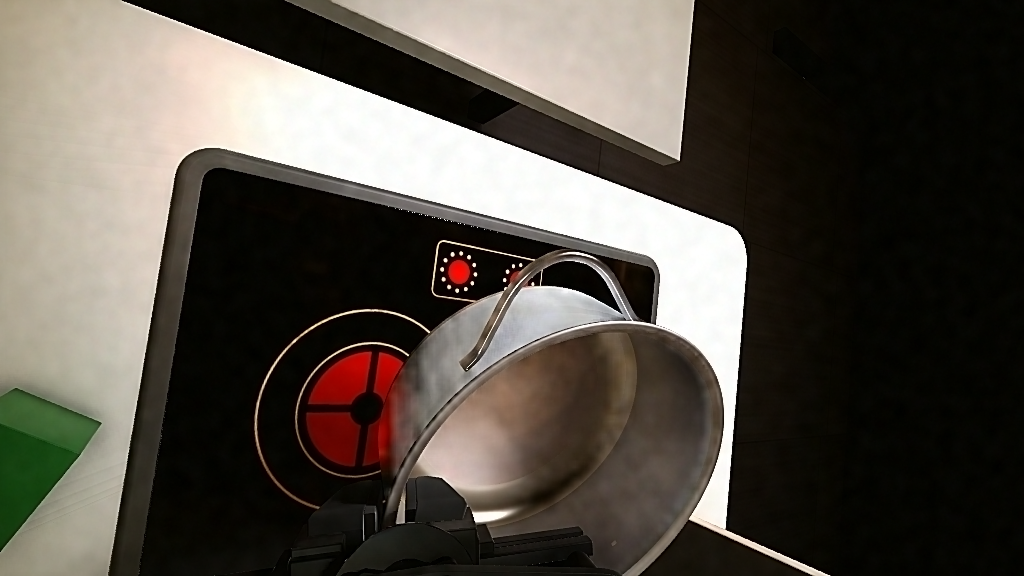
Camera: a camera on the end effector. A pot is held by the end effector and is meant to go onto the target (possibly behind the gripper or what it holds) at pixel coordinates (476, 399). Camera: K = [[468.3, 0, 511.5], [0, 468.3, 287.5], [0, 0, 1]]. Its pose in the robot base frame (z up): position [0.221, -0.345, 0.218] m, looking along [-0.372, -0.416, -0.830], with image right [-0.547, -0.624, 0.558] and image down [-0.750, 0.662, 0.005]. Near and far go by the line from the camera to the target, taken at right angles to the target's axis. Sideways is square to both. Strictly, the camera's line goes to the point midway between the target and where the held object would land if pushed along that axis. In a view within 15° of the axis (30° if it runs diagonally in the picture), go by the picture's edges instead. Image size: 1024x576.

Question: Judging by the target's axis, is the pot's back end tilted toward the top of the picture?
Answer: no
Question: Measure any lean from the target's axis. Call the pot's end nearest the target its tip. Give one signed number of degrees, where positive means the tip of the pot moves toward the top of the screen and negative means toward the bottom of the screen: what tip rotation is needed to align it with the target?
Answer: -22
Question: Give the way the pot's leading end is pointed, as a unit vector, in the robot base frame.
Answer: [0.15, -0.35, -0.93]
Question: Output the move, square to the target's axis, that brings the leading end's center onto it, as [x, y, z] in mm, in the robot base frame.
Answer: [-16.3, -2.4, 0.0]
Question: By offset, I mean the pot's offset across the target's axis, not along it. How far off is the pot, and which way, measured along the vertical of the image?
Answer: 4.3 mm toward the top
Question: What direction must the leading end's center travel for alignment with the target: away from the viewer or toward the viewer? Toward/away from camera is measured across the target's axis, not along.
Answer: away
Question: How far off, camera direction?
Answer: 15.9 mm too close to the camera.
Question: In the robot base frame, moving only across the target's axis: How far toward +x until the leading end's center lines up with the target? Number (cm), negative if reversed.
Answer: -1.63
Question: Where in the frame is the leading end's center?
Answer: (512, 403)
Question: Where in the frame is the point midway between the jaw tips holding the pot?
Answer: (394, 513)
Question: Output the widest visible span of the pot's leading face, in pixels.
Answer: 239 px
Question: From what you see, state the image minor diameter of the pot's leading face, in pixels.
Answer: 180 px
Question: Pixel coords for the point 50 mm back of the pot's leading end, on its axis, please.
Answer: (571, 489)
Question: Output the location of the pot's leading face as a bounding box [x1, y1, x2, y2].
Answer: [393, 294, 611, 499]
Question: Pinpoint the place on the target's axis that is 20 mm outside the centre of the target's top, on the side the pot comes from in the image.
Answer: (496, 408)
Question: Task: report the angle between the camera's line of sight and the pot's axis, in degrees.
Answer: 42 degrees
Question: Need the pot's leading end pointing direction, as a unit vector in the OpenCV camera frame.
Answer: [-0.38, -0.35, 0.86]
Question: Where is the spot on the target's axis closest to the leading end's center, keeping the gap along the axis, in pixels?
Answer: (536, 424)
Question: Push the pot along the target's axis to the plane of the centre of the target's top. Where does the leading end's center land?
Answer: (454, 382)
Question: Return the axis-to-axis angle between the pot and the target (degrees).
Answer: 22 degrees
